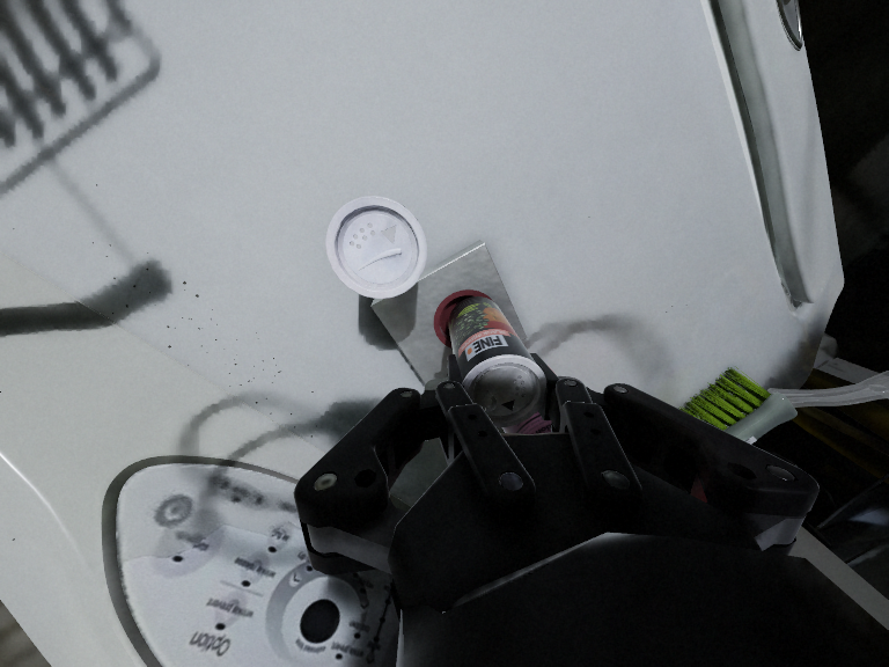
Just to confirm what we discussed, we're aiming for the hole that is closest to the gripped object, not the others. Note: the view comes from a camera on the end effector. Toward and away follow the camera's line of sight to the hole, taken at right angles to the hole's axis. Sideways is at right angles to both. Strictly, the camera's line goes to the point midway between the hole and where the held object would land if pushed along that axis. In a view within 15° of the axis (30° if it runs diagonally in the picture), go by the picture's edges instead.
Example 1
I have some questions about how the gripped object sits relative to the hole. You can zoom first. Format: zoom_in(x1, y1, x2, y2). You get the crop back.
zoom_in(390, 260, 540, 410)
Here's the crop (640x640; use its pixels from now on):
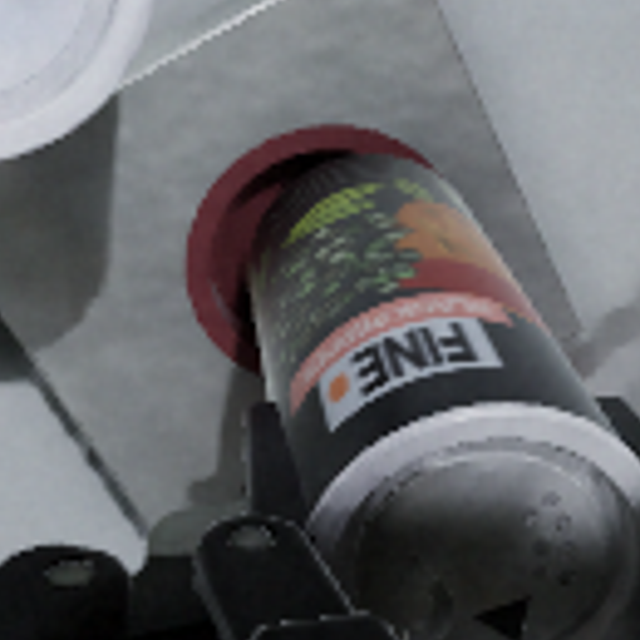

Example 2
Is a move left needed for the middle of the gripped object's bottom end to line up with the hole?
yes

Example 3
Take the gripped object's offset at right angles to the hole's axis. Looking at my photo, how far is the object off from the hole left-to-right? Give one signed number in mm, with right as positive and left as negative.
+6.0 mm

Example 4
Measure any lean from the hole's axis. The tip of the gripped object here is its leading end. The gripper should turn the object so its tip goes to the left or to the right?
So the tip goes to the left.

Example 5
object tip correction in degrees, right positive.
-2
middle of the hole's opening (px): (325, 262)
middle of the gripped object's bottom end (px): (363, 265)
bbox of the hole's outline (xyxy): [209, 149, 439, 367]
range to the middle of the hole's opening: 21.5 cm
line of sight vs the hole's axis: 24°
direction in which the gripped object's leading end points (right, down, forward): [-0.06, -0.43, 0.90]
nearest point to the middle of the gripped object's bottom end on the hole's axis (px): (327, 268)
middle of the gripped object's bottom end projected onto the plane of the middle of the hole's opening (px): (360, 259)
